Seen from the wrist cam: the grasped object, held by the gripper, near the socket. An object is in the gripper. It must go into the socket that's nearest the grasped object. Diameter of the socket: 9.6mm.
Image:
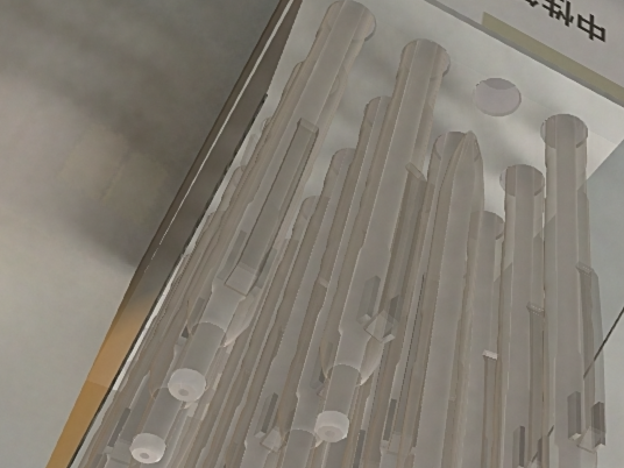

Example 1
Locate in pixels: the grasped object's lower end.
(470, 130)

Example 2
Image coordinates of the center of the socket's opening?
(496, 97)

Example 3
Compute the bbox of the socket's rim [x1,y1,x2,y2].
[474, 79, 518, 114]

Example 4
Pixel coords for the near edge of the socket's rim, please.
(499, 79)

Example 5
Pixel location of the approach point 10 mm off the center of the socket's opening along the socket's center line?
(492, 127)

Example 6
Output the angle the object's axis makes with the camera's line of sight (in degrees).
40°

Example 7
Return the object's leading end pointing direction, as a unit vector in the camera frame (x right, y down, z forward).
[0.01, -0.67, 0.75]

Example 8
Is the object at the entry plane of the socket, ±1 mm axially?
no

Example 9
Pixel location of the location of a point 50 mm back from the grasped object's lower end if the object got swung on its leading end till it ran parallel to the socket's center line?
(439, 316)

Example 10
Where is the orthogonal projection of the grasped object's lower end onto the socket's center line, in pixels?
(493, 122)

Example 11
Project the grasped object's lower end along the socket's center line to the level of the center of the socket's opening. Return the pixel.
(474, 106)

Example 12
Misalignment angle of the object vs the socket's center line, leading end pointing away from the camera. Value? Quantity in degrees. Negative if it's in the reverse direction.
0

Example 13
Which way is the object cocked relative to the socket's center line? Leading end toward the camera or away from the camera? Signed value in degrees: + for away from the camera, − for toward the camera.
0

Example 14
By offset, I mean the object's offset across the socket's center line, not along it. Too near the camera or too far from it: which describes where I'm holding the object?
Too far from it.

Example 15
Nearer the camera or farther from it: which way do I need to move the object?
Nearer the camera.

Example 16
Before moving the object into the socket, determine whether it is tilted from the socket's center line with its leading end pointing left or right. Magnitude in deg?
left, 1°
